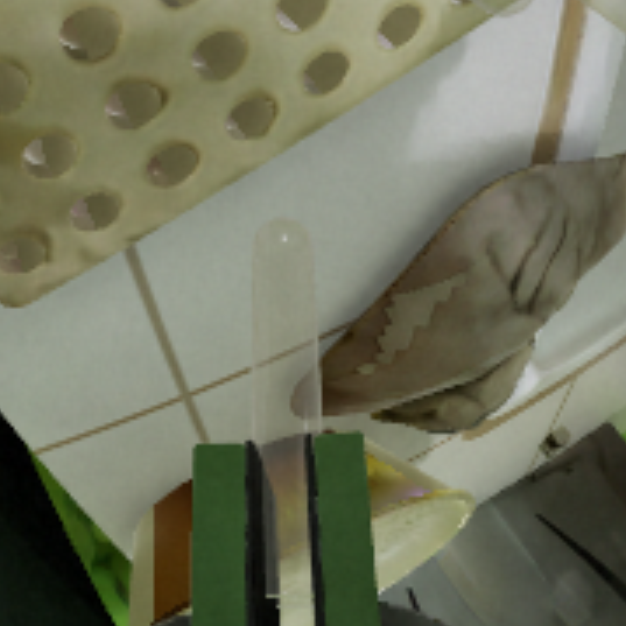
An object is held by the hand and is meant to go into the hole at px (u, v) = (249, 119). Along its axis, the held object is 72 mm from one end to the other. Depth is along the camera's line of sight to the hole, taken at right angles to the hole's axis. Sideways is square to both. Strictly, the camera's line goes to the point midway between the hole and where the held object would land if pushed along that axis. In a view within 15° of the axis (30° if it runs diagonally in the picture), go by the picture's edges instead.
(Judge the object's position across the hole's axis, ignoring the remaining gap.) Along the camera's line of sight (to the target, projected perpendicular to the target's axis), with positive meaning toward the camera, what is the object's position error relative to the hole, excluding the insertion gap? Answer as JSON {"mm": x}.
{"mm": 7.9}

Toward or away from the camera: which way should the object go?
Away from the camera

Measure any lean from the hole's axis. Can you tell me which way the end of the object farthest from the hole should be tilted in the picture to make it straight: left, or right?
Right

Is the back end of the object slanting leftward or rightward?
It slants leftward.

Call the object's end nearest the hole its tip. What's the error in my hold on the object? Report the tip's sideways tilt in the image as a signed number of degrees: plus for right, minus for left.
24.3°

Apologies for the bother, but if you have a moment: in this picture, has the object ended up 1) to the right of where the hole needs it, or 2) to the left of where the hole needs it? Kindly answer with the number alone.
2
